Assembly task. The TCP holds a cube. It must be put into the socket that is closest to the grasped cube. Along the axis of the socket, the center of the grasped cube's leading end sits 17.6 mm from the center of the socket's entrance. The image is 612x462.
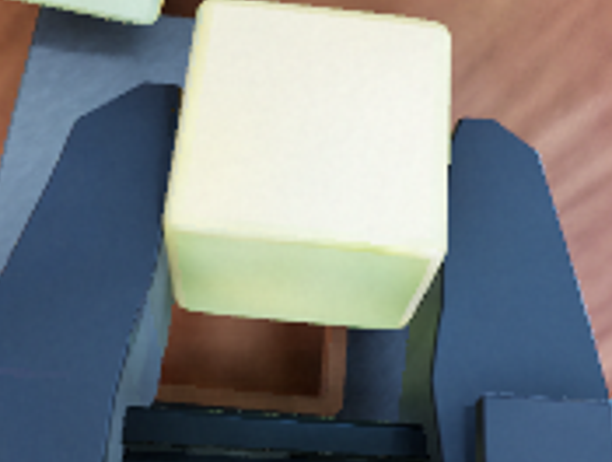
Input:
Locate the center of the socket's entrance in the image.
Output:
(223, 277)
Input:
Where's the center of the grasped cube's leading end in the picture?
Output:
(301, 217)
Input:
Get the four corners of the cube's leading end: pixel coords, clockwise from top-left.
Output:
(206, 110), (413, 131), (405, 334), (175, 313)
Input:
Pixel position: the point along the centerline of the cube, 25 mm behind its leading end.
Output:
(313, 132)
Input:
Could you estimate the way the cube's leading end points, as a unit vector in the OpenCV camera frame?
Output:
[-0.09, 0.47, 0.88]
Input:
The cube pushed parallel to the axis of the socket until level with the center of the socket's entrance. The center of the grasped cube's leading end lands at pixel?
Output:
(294, 263)
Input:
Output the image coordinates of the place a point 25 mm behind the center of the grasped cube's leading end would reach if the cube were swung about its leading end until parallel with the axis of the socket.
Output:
(313, 129)
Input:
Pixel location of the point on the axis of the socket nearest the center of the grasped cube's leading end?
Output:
(221, 232)
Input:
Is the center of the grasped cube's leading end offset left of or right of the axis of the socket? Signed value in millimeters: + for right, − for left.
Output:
10.4
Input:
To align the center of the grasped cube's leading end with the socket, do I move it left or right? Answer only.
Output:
left
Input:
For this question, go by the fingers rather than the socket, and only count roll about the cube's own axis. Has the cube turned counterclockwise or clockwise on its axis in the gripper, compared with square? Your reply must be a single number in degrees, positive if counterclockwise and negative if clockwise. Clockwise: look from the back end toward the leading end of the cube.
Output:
-2
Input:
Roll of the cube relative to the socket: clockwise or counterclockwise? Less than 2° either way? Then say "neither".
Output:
neither
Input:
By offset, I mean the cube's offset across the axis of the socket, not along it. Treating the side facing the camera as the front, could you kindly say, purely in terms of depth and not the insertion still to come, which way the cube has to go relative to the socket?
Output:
Toward the front
